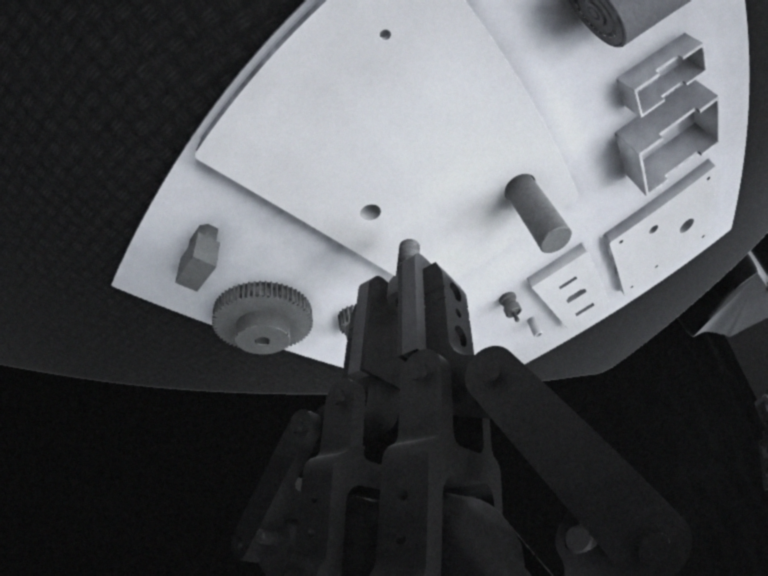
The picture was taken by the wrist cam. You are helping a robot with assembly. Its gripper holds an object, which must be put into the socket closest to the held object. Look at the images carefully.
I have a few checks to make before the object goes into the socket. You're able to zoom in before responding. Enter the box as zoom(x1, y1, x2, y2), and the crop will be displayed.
zoom(330, 170, 460, 300)
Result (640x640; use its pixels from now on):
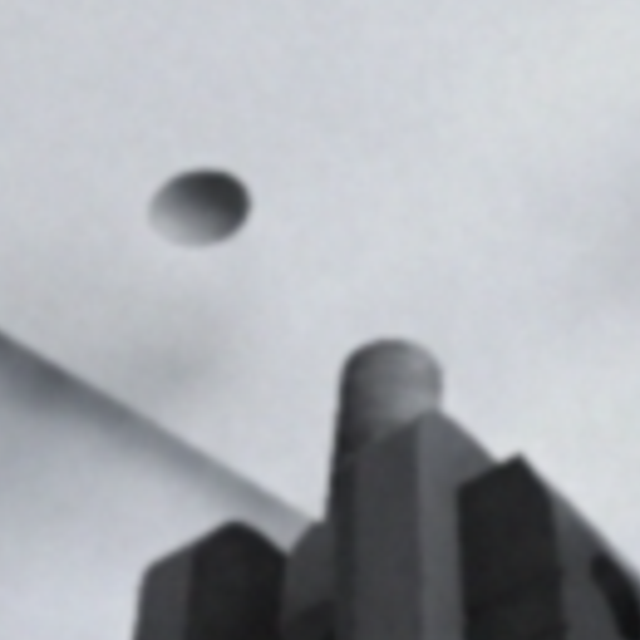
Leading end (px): [392, 375]
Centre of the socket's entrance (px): [199, 211]
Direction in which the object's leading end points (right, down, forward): [0.11, -0.76, 0.64]
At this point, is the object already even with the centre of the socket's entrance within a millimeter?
No
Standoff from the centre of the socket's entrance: 25 mm
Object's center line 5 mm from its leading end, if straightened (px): [408, 421]
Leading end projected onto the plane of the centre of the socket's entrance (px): [322, 173]
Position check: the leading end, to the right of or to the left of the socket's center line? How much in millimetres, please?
11 mm right
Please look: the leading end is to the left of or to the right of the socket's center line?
Right
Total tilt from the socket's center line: 18°
